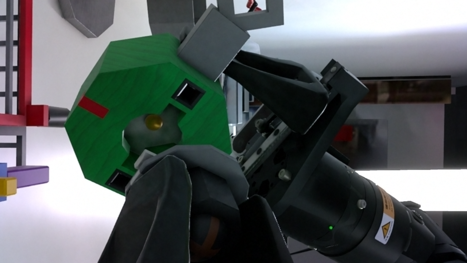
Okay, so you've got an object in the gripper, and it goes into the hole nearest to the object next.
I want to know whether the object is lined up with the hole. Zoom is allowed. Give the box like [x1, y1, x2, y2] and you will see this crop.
[60, 3, 320, 263]
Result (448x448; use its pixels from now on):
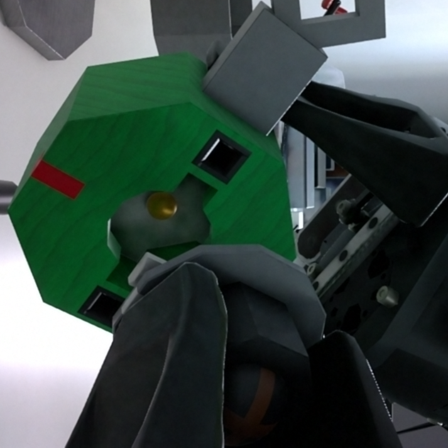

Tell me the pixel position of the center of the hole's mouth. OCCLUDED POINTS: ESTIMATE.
(161, 235)

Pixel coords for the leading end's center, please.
(209, 296)

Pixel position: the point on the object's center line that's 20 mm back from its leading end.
(226, 357)

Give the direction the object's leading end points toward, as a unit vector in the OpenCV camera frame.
[-0.27, -0.47, 0.84]

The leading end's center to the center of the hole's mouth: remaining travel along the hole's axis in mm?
30 mm

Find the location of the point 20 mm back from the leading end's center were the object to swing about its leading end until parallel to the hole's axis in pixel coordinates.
(213, 362)

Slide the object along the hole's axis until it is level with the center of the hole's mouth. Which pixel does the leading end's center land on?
(204, 222)

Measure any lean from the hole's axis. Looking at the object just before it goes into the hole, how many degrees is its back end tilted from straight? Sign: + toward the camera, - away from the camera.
+2.5°

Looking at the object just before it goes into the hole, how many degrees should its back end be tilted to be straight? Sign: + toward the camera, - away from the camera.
-2.5°

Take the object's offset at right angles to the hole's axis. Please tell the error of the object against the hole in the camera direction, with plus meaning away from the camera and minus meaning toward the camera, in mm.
-4 mm

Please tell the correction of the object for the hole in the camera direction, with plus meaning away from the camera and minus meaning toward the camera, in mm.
+4 mm

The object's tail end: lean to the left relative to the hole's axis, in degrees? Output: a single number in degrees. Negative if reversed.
-6.6
